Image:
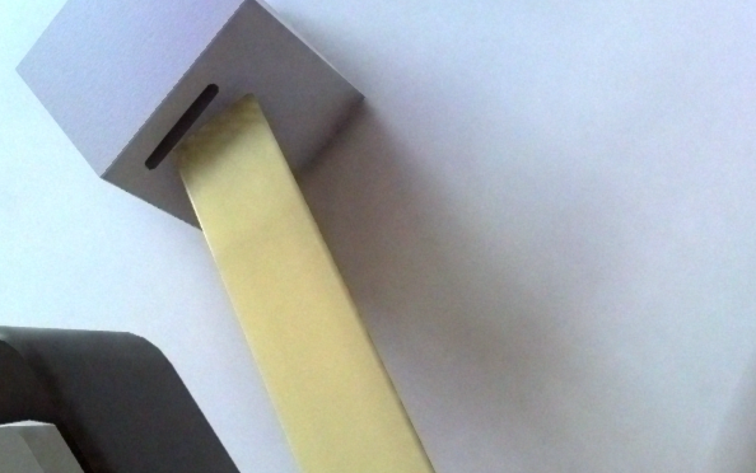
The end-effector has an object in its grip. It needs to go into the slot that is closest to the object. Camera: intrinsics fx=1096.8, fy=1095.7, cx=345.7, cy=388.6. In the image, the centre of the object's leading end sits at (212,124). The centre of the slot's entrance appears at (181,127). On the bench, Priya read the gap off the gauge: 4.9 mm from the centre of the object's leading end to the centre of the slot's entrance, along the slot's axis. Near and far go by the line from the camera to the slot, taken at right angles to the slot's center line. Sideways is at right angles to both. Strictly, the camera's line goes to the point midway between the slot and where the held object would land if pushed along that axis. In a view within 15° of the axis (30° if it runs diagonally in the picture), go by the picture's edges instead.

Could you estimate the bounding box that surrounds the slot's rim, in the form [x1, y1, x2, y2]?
[144, 83, 218, 170]
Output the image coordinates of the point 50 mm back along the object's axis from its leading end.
(277,270)
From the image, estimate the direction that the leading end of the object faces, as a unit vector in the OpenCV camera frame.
[-0.36, -0.79, 0.50]
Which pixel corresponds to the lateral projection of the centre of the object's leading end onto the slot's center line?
(191,138)
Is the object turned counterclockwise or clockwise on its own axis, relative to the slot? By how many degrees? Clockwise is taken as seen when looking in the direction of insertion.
Clockwise, 5.2 degrees
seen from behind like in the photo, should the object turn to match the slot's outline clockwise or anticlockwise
anticlockwise
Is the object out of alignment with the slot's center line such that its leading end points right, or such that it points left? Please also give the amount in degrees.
Right, 13.2 degrees
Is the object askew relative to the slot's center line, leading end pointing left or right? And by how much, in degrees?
Right, 13.2 degrees
